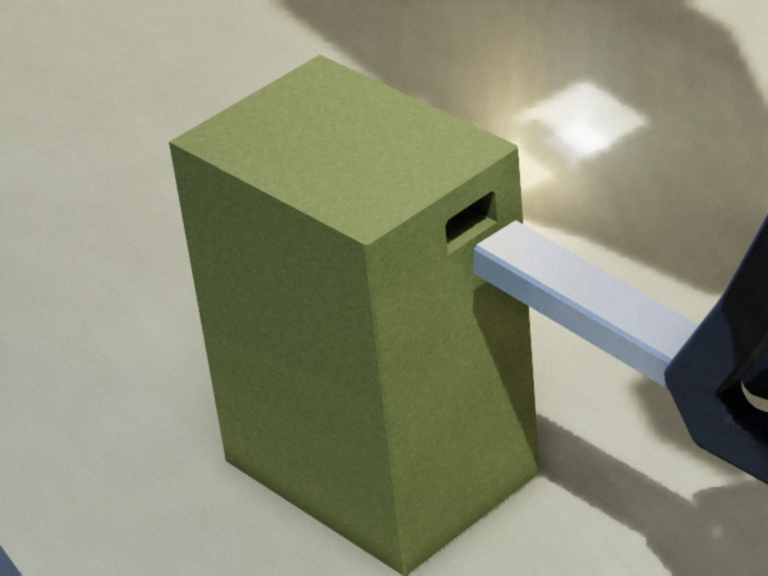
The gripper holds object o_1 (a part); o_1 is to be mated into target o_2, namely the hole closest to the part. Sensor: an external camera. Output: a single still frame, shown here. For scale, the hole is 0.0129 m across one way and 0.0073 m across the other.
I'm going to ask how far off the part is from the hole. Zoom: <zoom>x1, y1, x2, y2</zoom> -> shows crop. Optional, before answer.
<zoom>370, 160, 660, 450</zoom>
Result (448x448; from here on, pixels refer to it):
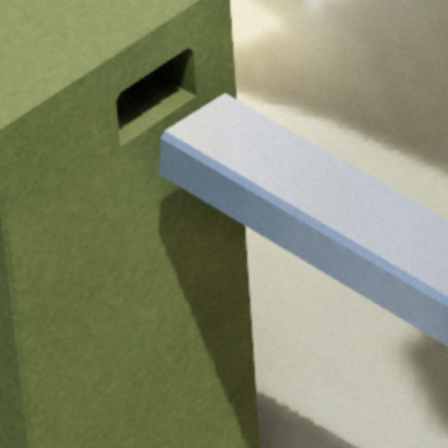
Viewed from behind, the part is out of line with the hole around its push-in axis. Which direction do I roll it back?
Counterclockwise
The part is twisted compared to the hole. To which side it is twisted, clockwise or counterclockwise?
Clockwise
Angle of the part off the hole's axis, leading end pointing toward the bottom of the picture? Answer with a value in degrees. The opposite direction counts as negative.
-3
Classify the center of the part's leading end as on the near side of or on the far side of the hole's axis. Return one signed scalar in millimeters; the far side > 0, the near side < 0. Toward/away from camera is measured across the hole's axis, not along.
2.2
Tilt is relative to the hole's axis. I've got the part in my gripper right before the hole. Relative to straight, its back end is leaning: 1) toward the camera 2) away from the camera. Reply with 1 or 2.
2
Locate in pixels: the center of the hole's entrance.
(156, 95)
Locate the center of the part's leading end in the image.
(194, 132)
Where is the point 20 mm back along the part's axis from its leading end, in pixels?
(325, 208)
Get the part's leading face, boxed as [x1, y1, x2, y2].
[159, 90, 229, 174]
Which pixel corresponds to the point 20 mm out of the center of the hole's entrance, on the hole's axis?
(284, 159)
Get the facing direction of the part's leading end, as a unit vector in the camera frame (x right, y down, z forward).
[-0.71, -0.44, 0.55]
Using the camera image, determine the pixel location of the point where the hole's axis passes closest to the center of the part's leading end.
(191, 113)
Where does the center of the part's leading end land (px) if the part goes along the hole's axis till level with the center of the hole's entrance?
(159, 114)
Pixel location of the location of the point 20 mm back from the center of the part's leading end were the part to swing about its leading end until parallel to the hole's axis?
(324, 197)
